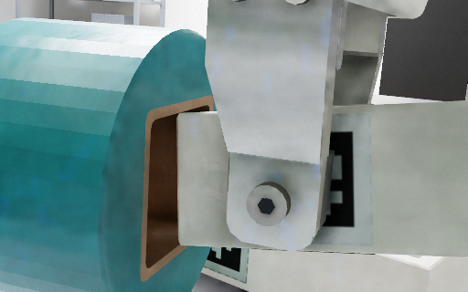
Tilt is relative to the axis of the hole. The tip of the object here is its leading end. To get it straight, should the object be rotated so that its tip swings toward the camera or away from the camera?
Toward the camera
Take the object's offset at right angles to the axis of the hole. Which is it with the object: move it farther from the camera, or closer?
Move it closer to the camera, 1.2 mm.
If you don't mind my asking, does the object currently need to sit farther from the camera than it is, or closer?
closer
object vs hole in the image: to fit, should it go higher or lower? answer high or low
low
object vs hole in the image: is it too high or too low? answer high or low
high
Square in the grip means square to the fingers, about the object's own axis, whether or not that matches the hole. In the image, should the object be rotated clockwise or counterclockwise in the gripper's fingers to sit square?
counterclockwise
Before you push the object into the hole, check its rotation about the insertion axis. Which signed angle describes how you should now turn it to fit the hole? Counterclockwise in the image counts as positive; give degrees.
+10.3°
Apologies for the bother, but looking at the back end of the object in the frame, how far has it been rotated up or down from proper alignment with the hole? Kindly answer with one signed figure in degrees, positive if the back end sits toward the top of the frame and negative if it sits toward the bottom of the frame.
+8.1°
